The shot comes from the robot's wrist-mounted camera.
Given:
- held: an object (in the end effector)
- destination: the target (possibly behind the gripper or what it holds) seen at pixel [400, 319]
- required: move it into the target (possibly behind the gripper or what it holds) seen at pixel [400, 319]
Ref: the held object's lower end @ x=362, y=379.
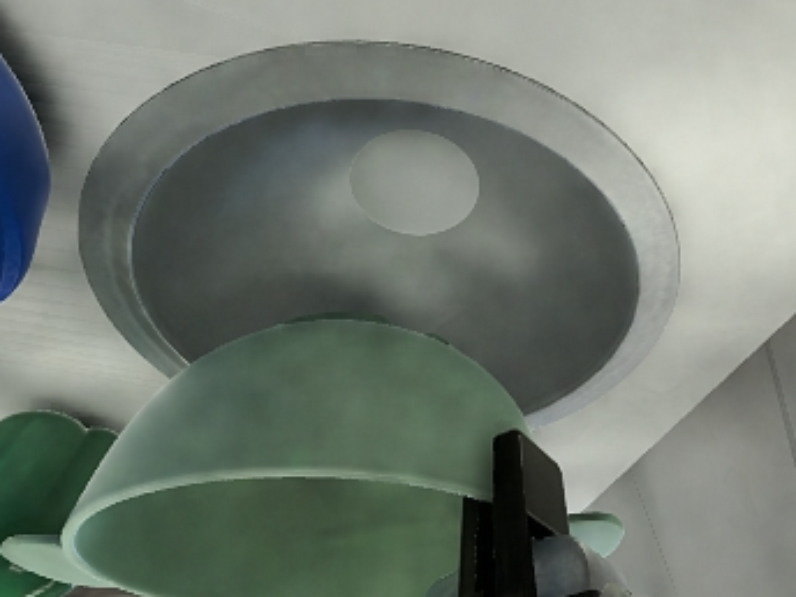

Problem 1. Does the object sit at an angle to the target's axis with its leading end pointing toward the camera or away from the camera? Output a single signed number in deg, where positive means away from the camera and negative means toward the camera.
-1

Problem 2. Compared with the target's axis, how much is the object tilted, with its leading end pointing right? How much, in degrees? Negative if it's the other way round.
0

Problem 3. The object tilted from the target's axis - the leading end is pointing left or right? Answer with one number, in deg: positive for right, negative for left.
0

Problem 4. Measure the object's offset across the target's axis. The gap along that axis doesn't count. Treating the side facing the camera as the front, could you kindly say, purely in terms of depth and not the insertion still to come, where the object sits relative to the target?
Behind it

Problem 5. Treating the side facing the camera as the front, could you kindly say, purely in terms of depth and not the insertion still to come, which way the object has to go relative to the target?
Toward the front

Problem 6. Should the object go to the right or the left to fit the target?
It should go to the right.
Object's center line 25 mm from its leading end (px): x=350, y=450
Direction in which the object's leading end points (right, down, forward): [-0.05, -0.74, 0.67]
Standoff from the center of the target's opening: 2.6 mm
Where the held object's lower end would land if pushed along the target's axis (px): x=363, y=372
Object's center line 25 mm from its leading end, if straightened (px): x=350, y=450
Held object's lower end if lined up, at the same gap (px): x=399, y=326
